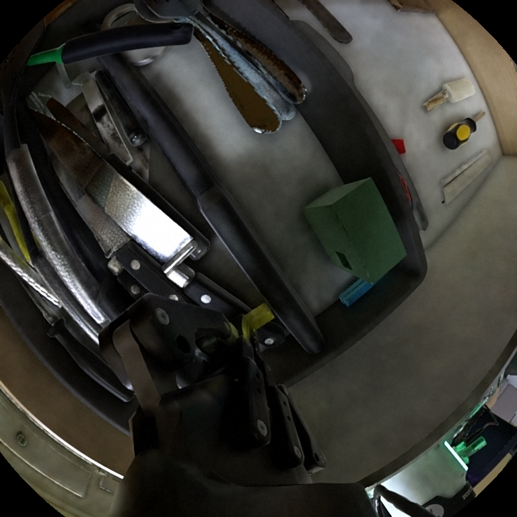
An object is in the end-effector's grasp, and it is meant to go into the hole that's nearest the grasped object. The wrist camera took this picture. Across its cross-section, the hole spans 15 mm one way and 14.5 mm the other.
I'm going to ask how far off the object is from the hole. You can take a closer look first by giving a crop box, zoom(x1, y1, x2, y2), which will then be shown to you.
zoom(210, 210, 370, 370)
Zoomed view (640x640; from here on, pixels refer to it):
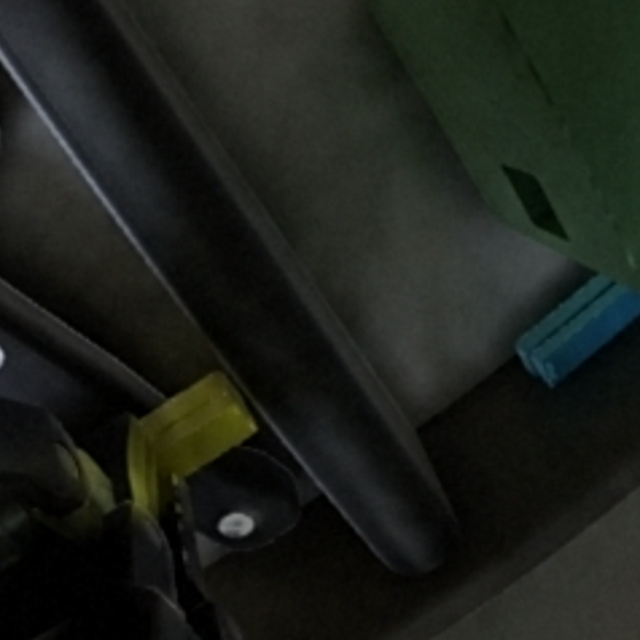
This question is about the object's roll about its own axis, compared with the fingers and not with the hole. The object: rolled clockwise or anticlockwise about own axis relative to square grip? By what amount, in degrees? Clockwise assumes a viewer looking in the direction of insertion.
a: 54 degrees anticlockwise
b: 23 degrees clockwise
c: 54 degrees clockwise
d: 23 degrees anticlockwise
b
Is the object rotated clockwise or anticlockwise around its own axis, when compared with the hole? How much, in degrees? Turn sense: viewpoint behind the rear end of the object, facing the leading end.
clockwise, 24 degrees
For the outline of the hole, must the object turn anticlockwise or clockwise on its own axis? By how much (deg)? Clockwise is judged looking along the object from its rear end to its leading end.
anticlockwise, 24 degrees
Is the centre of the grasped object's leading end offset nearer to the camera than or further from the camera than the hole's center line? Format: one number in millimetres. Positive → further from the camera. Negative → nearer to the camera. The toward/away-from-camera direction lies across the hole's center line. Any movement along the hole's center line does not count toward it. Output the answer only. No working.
3
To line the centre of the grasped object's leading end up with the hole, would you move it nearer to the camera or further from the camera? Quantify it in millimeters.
nearer, 3 mm
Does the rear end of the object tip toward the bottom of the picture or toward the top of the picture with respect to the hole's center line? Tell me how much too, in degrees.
up, 1 degree
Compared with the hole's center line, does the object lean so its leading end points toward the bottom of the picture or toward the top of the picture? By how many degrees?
down, 1 degree
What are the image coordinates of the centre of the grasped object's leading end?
[239, 398]
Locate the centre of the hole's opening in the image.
[534, 202]
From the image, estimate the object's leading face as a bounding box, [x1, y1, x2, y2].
[217, 366, 260, 431]
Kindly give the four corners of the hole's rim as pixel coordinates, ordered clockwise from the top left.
[498, 163], [535, 175], [571, 243], [533, 226]
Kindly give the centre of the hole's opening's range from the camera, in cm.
16.1 cm
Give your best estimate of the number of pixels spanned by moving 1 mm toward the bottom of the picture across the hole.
5.6
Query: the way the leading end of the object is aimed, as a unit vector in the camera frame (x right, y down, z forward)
[0.83, -0.56, -0.03]
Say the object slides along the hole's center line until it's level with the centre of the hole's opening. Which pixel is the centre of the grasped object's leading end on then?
[525, 196]
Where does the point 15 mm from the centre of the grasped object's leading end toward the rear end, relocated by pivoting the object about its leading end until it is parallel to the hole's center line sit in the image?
[169, 444]
